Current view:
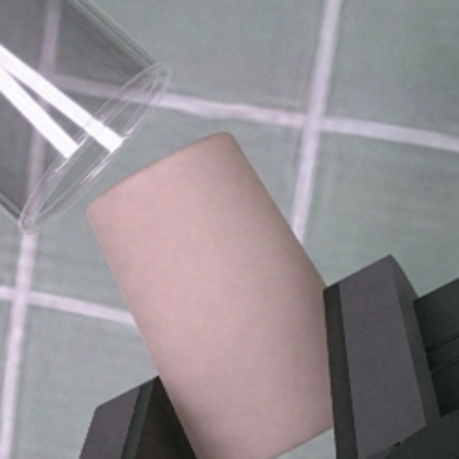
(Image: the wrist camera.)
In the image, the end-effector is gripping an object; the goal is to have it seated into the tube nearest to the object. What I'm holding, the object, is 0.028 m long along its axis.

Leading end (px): [156, 169]
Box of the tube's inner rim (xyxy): [36, 81, 164, 226]
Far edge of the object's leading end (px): [162, 175]
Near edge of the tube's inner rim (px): [89, 145]
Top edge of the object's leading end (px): [230, 129]
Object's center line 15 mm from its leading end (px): [232, 311]
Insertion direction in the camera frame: [-0.75, -0.67, 0.01]
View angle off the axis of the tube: 82 degrees
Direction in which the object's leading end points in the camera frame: [-0.47, -0.88, -0.01]
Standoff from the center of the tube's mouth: 4 mm
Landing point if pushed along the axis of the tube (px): [123, 139]
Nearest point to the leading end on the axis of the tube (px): [135, 185]
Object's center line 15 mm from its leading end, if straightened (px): [277, 276]

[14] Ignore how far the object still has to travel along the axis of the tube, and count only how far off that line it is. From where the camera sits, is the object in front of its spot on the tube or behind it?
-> behind

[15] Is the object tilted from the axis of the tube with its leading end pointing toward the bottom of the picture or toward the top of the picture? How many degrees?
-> 20 degrees up

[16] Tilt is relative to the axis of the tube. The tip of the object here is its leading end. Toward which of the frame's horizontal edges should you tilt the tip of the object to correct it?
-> Toward the bottom edge
